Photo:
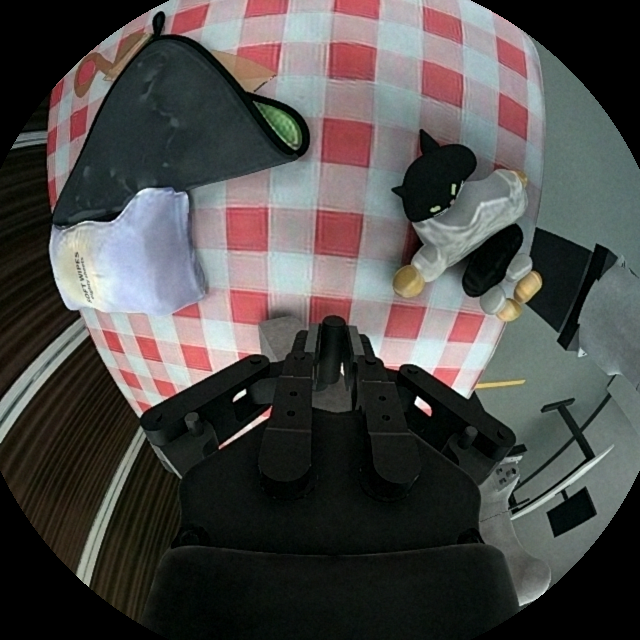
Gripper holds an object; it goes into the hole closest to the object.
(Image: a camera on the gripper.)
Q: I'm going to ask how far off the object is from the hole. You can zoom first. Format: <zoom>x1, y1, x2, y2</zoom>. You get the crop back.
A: <zoom>280, 310, 410, 440</zoom>
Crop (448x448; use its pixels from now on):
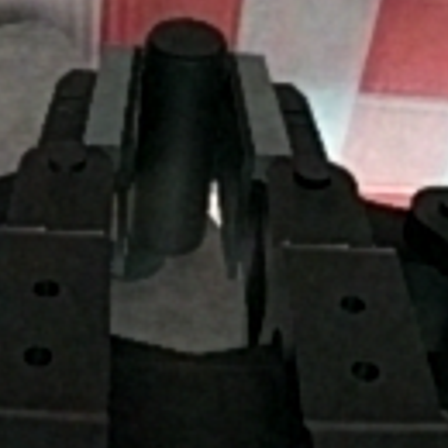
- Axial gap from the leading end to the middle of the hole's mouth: 11.2 mm
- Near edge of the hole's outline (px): (124, 281)
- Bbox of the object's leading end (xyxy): [128, 203, 206, 257]
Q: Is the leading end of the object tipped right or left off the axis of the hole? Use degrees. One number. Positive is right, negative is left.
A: -0.4
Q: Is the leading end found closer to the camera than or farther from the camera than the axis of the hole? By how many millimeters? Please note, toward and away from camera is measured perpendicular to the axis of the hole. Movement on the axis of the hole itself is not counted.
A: Closer, 3.9 mm
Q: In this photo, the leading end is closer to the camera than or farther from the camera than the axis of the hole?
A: Closer
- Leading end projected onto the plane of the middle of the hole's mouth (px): (163, 269)
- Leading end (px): (167, 229)
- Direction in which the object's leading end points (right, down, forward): [-0.05, 0.86, 0.50]
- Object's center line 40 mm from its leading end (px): (186, 50)
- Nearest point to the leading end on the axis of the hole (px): (129, 212)
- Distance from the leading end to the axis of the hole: 8.5 mm
